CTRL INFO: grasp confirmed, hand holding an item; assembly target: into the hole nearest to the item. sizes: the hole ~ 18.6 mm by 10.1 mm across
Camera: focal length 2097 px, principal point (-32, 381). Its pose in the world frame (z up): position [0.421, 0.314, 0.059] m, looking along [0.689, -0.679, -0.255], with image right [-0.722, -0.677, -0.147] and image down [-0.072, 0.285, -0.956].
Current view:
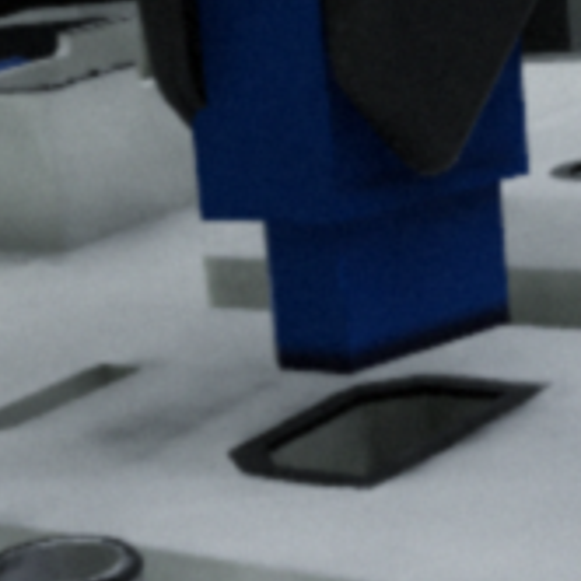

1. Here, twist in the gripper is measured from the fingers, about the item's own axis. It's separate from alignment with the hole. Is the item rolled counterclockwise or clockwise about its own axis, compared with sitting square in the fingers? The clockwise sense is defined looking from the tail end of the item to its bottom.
clockwise
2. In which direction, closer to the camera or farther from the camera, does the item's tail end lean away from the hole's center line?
farther
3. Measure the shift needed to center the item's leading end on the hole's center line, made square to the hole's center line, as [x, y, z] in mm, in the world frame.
[-0.2, 1.9, 0.0]
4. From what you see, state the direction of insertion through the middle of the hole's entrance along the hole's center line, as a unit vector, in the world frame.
[0.00, 0.00, -1.00]
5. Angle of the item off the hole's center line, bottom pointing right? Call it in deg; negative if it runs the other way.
-1
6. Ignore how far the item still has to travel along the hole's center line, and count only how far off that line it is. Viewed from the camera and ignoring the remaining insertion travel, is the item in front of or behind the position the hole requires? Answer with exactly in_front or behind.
behind
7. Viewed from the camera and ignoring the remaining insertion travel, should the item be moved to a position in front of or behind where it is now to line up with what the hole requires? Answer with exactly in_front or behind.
in_front
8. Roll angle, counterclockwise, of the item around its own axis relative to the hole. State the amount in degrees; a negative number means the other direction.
-5
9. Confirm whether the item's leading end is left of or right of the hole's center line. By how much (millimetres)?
right, 0.9 mm
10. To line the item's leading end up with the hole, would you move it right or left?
left
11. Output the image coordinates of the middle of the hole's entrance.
(374, 425)
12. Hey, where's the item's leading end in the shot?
(379, 344)
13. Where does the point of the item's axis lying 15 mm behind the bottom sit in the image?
(361, 124)
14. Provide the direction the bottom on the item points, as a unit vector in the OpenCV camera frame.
[0.12, 0.98, 0.19]
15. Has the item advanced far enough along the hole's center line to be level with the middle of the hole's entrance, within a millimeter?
no
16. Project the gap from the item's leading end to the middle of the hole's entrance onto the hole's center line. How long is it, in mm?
5.2 mm
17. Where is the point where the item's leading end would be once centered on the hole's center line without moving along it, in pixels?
(367, 352)
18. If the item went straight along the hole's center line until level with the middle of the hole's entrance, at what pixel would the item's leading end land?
(387, 416)
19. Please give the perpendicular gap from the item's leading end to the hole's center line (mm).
1.9 mm
